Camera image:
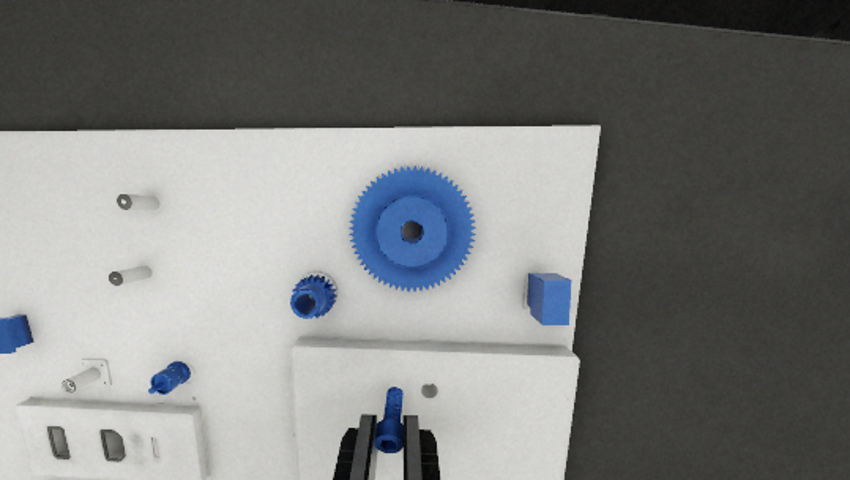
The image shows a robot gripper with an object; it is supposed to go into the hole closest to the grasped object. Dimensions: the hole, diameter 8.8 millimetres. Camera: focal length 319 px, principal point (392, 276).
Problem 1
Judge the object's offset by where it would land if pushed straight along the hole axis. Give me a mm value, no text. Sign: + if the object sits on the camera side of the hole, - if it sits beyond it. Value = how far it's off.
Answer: 5.1
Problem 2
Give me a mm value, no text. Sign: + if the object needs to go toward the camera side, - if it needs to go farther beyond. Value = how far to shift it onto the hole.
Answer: -5.1
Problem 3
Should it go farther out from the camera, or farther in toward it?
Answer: Farther out from the camera, 5.1 mm.
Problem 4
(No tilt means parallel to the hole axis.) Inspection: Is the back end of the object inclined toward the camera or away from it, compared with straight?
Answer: The back end is inclined 17° away from the camera.
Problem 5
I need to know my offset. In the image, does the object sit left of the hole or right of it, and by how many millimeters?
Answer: Left of it, 17.6 mm
